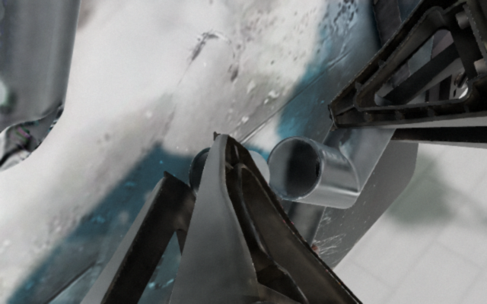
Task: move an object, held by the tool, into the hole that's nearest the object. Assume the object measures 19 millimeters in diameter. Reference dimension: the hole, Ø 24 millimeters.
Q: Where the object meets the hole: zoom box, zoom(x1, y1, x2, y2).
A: zoom(180, 90, 350, 260)
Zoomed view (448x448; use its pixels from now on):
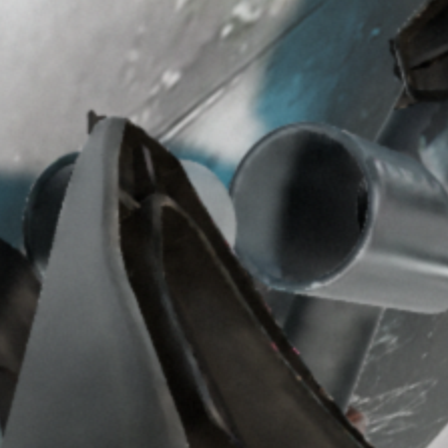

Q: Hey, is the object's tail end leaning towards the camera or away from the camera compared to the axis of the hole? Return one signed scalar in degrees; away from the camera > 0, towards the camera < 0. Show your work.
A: Leading end at (177, 227)
10 mm back along its center line: (140, 227)
If it were straight, that would be at (135, 218)
The difference has a component of 6.7 px towards the camera
At about 6.02 px/mm, that's 6.7 / 6.02 = 1.1 mm
Its tail end leans asin(1.1 / 10) = 6° that way, so its leading end points away from the camera
Answer: -6

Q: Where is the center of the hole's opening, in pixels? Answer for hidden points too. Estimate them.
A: (298, 205)

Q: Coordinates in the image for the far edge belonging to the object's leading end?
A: (121, 213)

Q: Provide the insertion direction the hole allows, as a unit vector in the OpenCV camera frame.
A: [0.57, 0.16, 0.80]

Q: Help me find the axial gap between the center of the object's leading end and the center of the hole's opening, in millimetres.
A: 31.1

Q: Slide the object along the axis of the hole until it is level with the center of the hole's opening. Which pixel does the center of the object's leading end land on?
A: (287, 251)
